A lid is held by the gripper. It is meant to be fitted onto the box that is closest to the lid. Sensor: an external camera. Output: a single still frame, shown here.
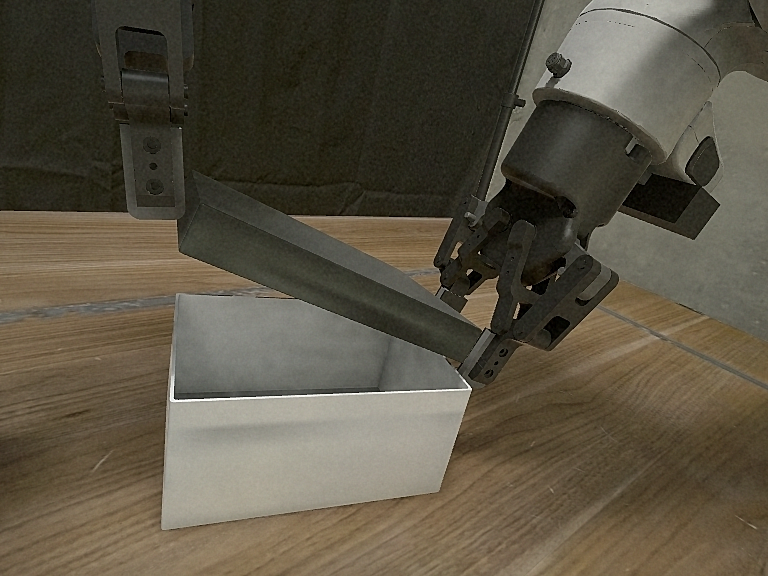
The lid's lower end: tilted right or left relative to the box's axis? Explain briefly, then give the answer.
Lower end at [315, 280]
20 mm back along its center line: [331, 250]
If it were straight, that would be at [321, 248]
The difference has a component of 10.0 px right
At about 1.76 px/mm, that's 10.0 / 1.76 = 5.7 mm
Its tail end leans asin(5.7 / 20) = 17° that way, so its lower end points left
Answer: left
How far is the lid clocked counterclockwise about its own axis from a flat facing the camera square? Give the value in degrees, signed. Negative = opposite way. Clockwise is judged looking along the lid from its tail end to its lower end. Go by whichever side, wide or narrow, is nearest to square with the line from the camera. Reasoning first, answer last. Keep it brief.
Across its lower end, its midline runs from [176, 221] to [419, 324]
Square to the camera, that would run from [186, 214] to [434, 341]
So it's rolled about 22° counterclockwise
Answer: 22
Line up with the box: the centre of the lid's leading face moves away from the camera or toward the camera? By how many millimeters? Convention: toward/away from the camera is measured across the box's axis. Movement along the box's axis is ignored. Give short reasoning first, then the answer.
Lower end at [315, 280], box at [317, 338]
Gap along the axis ≈ 34.4 mm
Pushed straight on, it lands at [306, 331]
Its miss has a component of 5.4 px away from the camera
Scale that way ≈ 0.81 px/mm
Offset = 5.4 / 0.81 = 6.7 mm
Answer: 6.7 mm toward
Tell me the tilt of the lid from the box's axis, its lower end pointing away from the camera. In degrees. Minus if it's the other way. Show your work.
If it were straight, the lid would be seen about 67° from end-on
It's seen about 80° from end-on
Its tail end leans 80 - 67 = 13° away from the camera, so its lower end points toward the camera
Answer: -13
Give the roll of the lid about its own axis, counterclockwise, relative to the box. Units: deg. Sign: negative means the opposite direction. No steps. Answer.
1
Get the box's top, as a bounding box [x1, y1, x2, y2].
[169, 292, 473, 402]
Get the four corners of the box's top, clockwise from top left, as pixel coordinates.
[175, 292], [401, 302], [473, 390], [169, 402]
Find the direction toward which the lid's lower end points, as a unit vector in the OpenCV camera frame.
[-0.47, 0.87, 0.13]
